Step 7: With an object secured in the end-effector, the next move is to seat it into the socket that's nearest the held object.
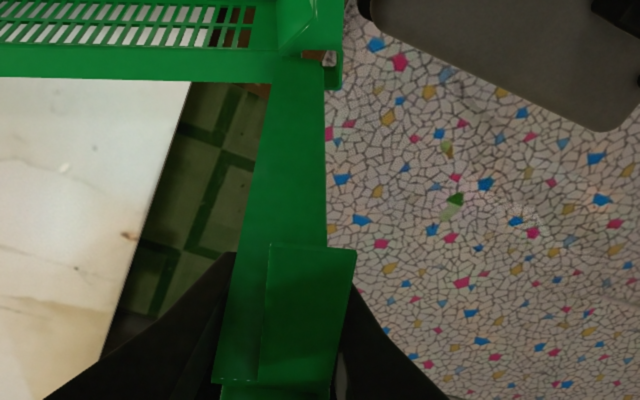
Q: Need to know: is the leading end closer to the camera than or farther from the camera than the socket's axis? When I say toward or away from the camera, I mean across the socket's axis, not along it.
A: farther

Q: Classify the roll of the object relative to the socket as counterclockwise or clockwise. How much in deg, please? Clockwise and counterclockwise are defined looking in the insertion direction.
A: 5 deg clockwise

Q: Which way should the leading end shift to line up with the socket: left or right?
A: right

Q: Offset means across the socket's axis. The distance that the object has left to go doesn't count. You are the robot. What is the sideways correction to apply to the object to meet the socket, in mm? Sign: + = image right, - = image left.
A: +8.7 mm

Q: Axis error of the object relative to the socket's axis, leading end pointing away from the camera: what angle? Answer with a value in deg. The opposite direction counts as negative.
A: 1

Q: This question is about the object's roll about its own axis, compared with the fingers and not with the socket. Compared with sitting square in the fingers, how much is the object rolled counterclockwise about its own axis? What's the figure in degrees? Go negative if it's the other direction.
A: -2

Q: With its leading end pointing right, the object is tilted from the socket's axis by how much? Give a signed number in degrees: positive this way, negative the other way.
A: 1
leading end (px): (299, 75)
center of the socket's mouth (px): (320, 69)
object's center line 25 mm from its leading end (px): (297, 99)
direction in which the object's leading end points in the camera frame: [0.00, -0.55, 0.83]
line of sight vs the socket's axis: 20 deg
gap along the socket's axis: 2.4 mm
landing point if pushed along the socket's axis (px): (299, 73)
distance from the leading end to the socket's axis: 9.0 mm
